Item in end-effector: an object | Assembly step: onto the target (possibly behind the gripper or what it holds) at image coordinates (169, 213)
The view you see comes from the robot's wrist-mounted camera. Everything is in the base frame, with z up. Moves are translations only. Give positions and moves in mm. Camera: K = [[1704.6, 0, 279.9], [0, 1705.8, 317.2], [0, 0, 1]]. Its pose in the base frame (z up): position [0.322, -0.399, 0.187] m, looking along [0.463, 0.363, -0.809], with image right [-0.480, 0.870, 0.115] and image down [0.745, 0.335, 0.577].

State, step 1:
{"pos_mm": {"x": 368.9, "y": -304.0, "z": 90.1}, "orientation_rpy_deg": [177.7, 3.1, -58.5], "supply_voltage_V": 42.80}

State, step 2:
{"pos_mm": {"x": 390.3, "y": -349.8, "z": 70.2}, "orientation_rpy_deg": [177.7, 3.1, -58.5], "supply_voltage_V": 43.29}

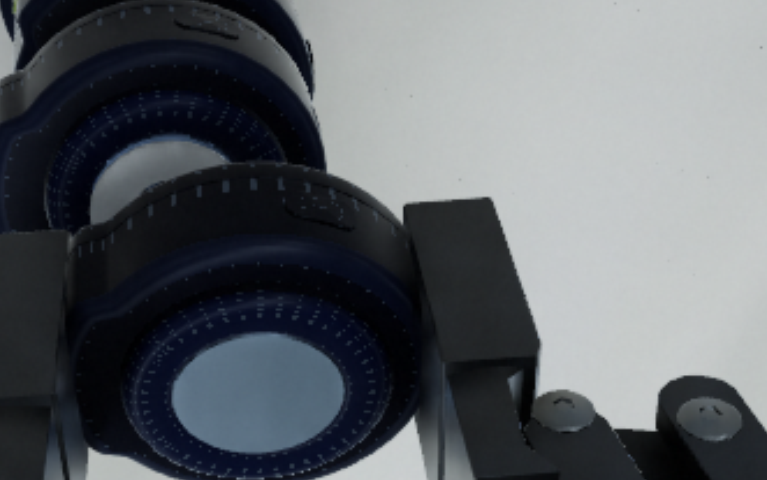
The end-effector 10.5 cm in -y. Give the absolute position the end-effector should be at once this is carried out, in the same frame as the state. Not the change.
{"x": 390.3, "y": -454.8, "z": 70.2}
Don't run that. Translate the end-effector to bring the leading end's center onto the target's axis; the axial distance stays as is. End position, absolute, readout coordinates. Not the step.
{"x": 391.0, "y": -355.4, "z": 70.2}
